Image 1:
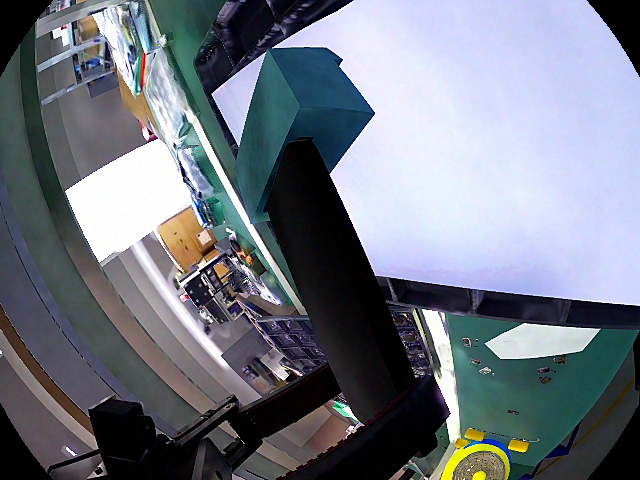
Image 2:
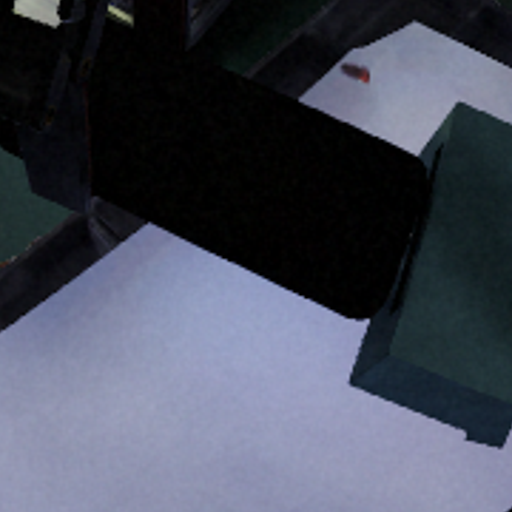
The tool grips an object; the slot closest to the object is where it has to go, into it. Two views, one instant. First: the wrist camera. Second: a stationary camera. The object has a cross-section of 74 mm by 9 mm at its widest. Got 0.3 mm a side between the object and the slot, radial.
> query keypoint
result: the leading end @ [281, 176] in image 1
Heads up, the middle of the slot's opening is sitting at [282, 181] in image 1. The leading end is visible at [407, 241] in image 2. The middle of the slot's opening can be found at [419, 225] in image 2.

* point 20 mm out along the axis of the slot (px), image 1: [294, 210]
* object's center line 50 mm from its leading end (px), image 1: [316, 263]
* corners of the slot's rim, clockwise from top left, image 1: [296, 137], [313, 137], [274, 210], [262, 213]
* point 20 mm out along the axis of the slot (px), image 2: [372, 205]
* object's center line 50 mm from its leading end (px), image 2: [285, 184]
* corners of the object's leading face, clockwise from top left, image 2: [432, 170], [386, 307], [377, 319], [424, 183]
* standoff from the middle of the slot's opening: 4 mm
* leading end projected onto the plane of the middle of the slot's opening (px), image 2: [417, 245]
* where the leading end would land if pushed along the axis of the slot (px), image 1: [278, 170]
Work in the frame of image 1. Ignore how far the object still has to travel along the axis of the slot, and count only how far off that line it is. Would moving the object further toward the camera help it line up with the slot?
No
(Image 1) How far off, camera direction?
13 mm too close to the camera.
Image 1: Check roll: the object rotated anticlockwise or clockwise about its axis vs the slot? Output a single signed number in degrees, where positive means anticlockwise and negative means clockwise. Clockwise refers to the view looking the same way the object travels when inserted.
7.0
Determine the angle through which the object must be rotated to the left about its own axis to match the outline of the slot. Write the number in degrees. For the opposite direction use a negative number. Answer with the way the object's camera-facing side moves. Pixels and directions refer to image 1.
-7.0
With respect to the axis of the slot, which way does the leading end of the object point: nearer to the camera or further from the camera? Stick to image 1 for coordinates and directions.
nearer
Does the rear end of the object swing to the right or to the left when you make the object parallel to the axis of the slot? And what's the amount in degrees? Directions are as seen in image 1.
left, 0.4°
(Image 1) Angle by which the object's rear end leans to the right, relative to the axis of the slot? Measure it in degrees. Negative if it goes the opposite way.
0.4
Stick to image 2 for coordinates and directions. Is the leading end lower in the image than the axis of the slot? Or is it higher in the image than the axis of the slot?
lower
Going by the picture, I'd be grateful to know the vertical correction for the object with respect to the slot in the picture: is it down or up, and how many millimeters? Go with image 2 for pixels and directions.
Up, 7 mm
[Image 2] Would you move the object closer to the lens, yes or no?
No
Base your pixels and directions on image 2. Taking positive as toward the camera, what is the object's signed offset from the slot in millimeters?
+11 mm
